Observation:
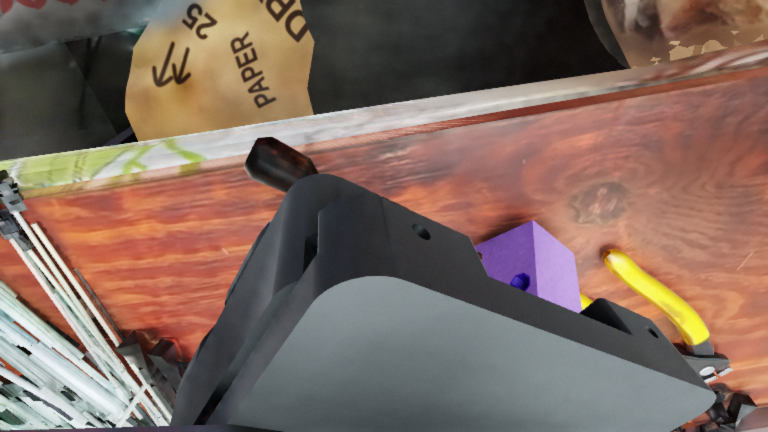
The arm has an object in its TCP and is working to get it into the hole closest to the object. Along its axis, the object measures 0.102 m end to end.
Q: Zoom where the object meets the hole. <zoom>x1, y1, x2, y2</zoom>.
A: <zoom>450, 220, 550, 320</zoom>
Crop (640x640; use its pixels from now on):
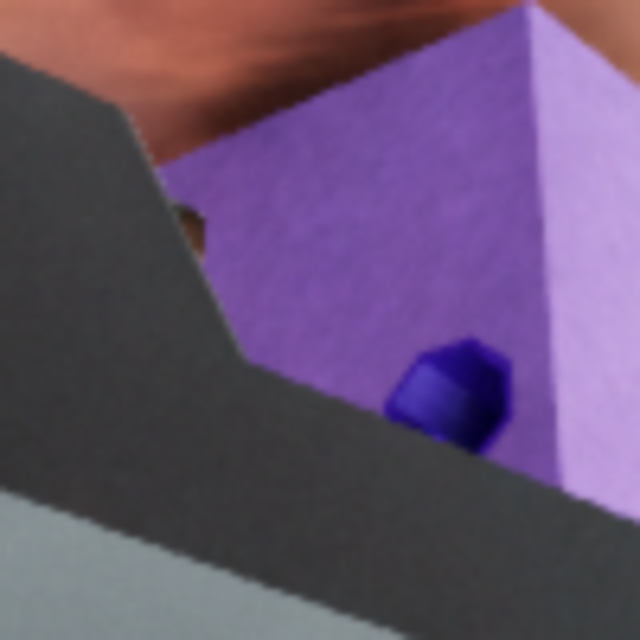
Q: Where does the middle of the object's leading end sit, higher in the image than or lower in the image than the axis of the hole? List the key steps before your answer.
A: Leading end at (170, 256), hole at (447, 409)
Gap along the axis ≈ 28.4 mm
Pushed straight in, it lands at (431, 436)
Its miss has a component of 31.7 px down in the image
Scale that way ≈ 13.7 px/mm
Offset = 31.7 / 13.7 = 2.3 mm
Answer: Lower
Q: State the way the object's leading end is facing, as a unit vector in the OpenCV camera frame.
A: [0.86, 0.41, 0.30]
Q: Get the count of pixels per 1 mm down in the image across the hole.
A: 13.7
